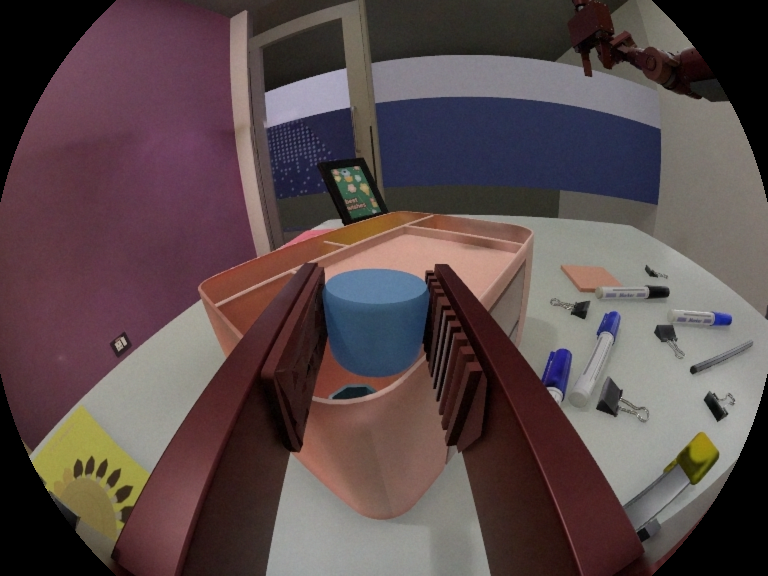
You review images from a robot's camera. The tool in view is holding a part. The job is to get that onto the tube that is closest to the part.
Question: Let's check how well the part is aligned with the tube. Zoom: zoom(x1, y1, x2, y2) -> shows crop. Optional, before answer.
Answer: zoom(270, 260, 480, 470)
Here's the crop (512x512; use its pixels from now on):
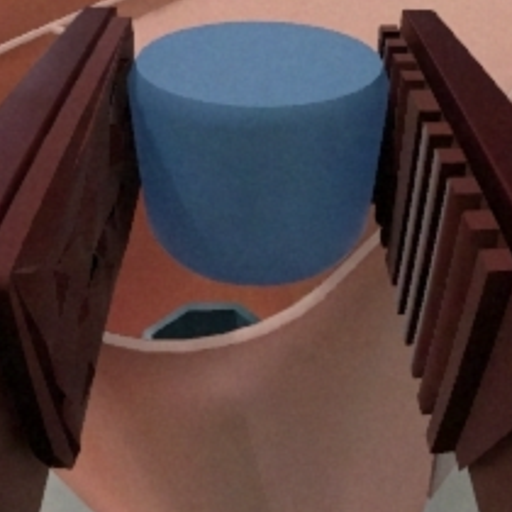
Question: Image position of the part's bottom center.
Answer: (257, 222)
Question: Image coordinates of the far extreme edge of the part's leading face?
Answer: (242, 170)
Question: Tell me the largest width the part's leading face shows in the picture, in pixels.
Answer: 214
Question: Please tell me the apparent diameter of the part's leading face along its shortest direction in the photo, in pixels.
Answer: 120
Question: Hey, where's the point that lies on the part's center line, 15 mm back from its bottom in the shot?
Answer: (258, 108)
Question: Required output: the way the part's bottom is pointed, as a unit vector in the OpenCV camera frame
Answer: [-0.02, 0.93, 0.35]
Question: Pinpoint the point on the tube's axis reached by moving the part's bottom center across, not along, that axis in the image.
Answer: (176, 232)
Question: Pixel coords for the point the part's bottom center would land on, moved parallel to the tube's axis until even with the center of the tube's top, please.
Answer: (274, 343)
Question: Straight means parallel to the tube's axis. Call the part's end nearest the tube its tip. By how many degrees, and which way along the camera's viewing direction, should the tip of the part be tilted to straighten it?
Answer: 4° away from the camera
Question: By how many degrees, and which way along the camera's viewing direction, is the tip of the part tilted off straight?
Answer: 4° toward the camera
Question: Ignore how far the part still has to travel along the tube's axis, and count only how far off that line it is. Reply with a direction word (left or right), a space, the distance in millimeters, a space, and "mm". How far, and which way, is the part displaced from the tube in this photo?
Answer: right 10 mm
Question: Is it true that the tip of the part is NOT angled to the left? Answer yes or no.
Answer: no
